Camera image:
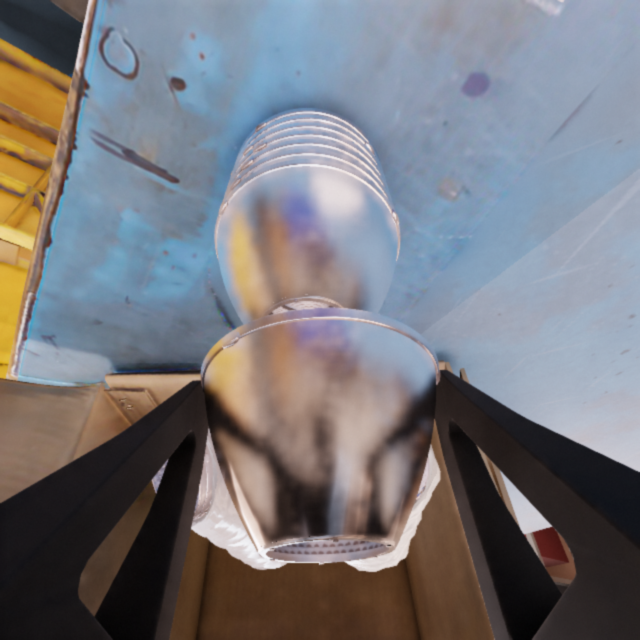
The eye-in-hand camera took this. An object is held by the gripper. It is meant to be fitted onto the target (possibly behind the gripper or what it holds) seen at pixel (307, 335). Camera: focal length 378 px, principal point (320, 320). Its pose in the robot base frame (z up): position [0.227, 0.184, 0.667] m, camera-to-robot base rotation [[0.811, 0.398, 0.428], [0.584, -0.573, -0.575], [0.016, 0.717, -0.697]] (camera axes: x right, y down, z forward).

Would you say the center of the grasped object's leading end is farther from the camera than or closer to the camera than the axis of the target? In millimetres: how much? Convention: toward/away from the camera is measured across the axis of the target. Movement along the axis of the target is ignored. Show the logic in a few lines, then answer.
Leading end at (320, 384), target at (307, 335)
Gap along the axis ≈ 10.7 mm
Pushed straight on, it lands at (319, 356)
Its miss has a component of 21.8 px farther from the camera
Scale that way ≈ 2.03 px/mm
Offset = 21.8 / 2.03 = 10.7 mm
So: Farther, 10.7 mm

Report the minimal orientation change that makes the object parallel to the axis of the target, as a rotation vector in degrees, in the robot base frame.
[-3, -3, 0]

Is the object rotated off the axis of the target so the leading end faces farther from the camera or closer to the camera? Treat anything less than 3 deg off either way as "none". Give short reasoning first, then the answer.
Leading end at (320, 384)
30 mm back along its center line: (324, 485)
If it were straight, that would be at (322, 482)
The difference has a component of 3.3 px farther from the camera
At about 1.51 px/mm, that's 3.3 / 1.51 = 2.2 mm
Its tail end leans asin(2.2 / 30) = 4° that way, so its leading end points closer to the camera
So: Closer

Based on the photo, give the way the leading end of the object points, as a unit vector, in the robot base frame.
[-0.06, 0.05, -1.00]

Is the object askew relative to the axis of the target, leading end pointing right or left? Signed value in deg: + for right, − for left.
-1

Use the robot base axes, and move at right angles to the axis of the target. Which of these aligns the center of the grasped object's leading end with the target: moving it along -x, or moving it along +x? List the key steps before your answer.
Move right ≈ -4.0 mm, along [0.82, 0.58, 0.00]
Move farther from the camera ≈ -10.7 mm, along [0.58, -0.82, 0.00]
x: -4.0 × 0.82 + -10.7 × 0.58 = -9.5 mm
So: -x

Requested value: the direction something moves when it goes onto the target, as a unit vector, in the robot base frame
[0.00, 0.00, -1.00]
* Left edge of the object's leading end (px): (204, 387)
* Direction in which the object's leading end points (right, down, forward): [-0.04, -0.76, 0.64]
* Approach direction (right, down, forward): [-0.02, -0.72, 0.70]
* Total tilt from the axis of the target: 4 deg
